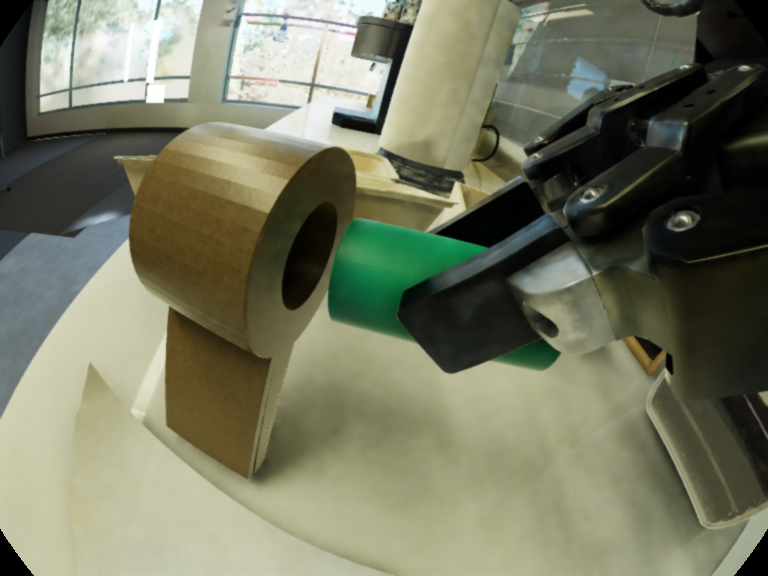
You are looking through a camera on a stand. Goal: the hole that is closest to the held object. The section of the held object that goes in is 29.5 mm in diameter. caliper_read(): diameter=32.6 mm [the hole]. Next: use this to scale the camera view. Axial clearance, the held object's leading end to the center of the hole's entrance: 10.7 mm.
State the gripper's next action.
Tilt the held object's tail end 7° down in the image, pivoting on its leading end. Then guide it straight in.
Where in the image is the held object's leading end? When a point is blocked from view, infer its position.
(346, 270)
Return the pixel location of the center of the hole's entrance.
(312, 257)
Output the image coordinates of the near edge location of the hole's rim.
(290, 248)
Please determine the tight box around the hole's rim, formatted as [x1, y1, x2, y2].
[281, 202, 337, 310]
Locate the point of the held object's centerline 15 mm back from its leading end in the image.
(399, 282)
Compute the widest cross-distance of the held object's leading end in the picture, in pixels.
107 px
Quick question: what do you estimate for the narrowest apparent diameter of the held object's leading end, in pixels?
26 px
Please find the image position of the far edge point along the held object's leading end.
(356, 273)
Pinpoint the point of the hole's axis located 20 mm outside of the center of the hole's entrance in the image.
(377, 282)
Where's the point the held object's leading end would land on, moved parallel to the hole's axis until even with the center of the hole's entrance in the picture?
(312, 256)
